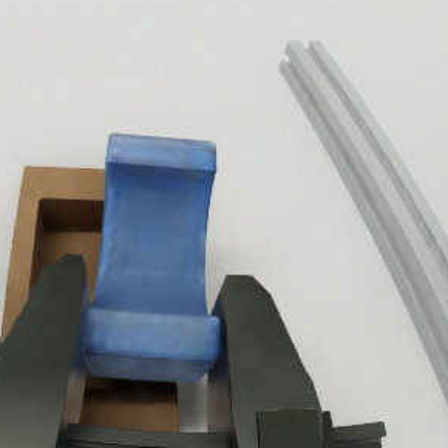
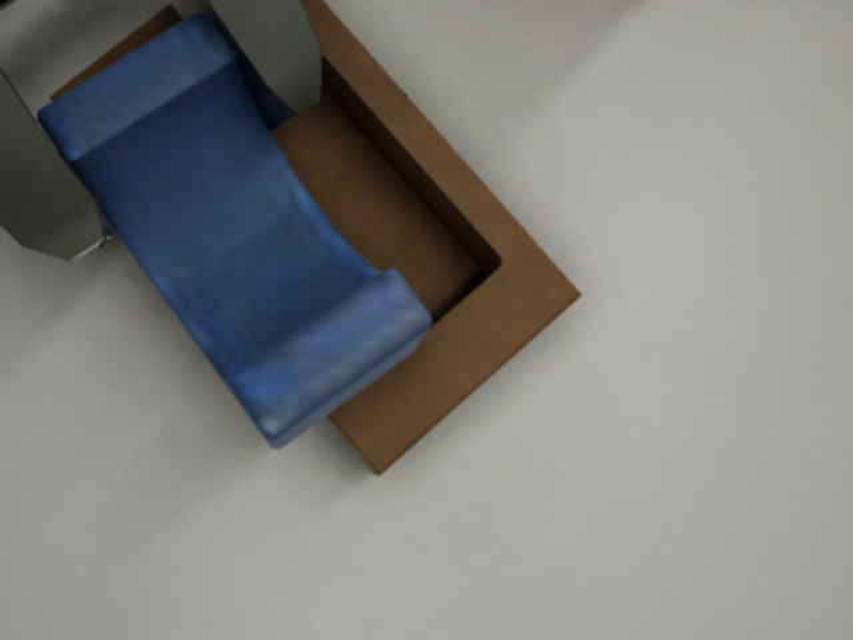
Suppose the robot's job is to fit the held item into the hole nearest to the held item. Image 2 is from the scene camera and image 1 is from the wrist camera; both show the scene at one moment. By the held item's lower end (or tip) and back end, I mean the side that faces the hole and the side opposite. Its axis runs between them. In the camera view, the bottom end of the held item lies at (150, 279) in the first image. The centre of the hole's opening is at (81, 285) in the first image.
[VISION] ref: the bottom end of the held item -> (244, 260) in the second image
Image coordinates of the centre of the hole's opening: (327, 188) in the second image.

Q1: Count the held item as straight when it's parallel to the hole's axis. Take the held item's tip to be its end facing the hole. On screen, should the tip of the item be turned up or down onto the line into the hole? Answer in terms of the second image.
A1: up
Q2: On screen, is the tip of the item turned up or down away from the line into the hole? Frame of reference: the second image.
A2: down
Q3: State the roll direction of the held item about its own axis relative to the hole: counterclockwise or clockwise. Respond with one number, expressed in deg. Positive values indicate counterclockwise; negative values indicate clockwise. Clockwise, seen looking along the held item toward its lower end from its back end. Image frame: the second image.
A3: -5
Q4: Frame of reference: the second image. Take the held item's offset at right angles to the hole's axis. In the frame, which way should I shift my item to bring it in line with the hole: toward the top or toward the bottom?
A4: top
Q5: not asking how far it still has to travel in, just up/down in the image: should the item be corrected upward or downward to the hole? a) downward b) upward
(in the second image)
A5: b
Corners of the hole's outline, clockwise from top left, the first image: (39, 197), (132, 201), (136, 389), (21, 384)
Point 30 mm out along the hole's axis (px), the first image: (77, 236)
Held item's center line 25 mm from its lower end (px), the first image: (156, 242)
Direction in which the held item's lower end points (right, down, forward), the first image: [-0.07, 0.63, 0.78]
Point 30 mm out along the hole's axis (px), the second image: (331, 140)
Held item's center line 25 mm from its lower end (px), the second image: (234, 222)
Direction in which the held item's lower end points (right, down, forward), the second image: [-0.11, 0.18, 0.98]
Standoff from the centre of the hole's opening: 3.4 mm
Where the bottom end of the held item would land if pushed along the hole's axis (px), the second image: (245, 264)
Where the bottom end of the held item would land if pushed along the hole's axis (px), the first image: (149, 284)
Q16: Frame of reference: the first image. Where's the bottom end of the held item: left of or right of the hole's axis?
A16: Right
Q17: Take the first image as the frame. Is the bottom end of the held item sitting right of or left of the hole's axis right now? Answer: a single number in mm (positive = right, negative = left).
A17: 19.8
